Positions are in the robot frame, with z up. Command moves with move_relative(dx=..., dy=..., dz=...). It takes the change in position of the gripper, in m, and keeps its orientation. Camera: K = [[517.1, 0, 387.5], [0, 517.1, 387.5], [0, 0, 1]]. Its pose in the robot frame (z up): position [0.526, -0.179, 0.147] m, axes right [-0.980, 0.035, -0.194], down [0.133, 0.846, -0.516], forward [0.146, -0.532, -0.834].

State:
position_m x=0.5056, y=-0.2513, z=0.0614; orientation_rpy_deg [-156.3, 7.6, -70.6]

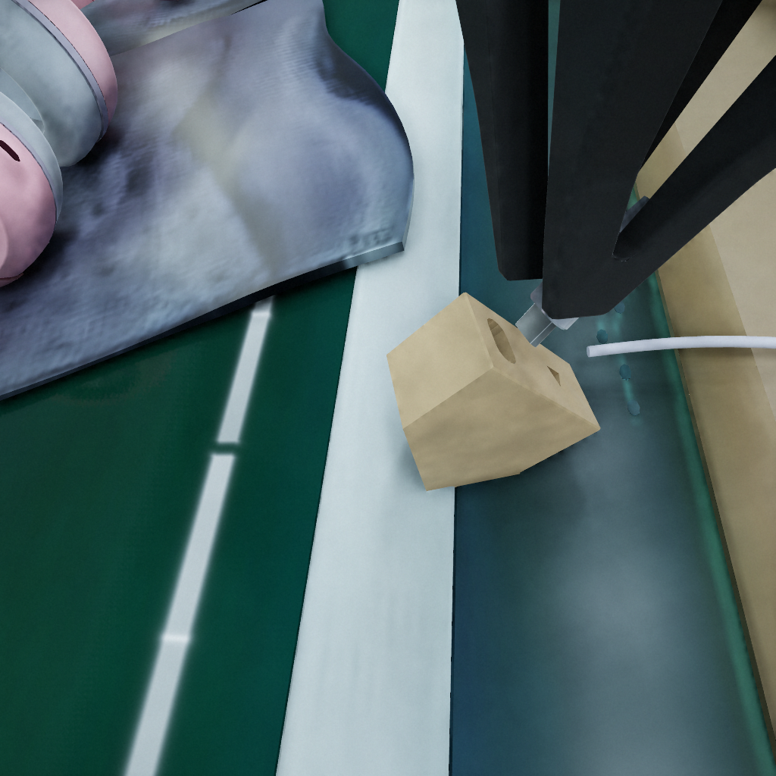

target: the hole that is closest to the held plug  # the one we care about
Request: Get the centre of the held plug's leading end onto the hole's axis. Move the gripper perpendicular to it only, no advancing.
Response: move_relative(dx=0.0002, dy=-0.0031, dz=-0.0005)
